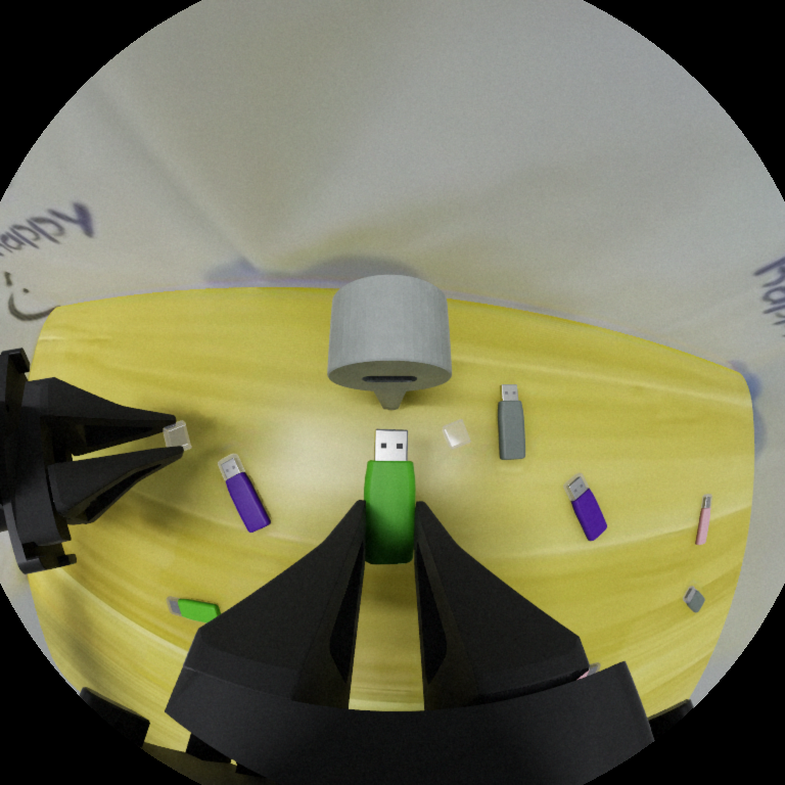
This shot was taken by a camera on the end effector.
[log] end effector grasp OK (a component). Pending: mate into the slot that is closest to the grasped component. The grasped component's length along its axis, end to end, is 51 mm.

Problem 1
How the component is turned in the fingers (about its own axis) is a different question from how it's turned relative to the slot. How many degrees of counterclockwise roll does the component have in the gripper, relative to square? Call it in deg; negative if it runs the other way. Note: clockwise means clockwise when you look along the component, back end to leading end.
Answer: -8
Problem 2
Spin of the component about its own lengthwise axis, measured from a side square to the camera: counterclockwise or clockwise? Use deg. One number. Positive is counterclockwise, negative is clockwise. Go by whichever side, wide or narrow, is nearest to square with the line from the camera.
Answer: -8
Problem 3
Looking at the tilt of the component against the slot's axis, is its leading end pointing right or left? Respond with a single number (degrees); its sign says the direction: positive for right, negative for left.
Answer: 1
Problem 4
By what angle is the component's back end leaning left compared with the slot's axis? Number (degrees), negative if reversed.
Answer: 1
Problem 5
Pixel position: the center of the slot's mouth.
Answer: (389, 379)
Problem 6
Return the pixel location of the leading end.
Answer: (391, 429)
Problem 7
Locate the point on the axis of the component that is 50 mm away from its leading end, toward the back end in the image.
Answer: (388, 560)
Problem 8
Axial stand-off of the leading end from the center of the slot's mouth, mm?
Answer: 19.3 mm
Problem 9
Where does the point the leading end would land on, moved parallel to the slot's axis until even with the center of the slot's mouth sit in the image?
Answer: (391, 379)
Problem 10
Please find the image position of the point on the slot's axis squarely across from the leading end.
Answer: (389, 429)
